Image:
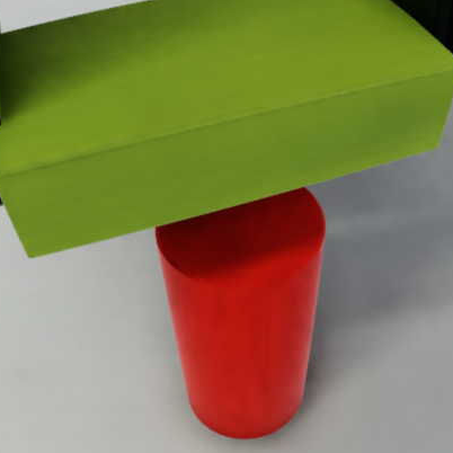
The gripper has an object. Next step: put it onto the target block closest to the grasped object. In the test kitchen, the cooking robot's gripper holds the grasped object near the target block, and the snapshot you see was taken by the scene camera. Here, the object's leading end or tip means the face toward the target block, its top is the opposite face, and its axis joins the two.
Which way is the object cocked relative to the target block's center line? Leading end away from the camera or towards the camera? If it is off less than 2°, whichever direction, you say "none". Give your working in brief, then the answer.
Leading end at (216, 129)
10 mm back along its center line: (214, 63)
If it were straight, that would be at (211, 59)
The difference has a component of 4.3 px towards the camera
At about 4.17 px/mm, that's 4.3 / 4.17 = 1.0 mm
Its top leans asin(1.0 / 10) = 6° that way, so its leading end points away from the camera
So: Away
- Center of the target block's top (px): (239, 219)
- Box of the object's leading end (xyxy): [13, 42, 438, 261]
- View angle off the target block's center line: 45°
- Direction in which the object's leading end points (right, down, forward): [0.05, 0.71, 0.70]
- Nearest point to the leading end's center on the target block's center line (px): (235, 129)
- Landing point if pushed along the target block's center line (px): (223, 219)
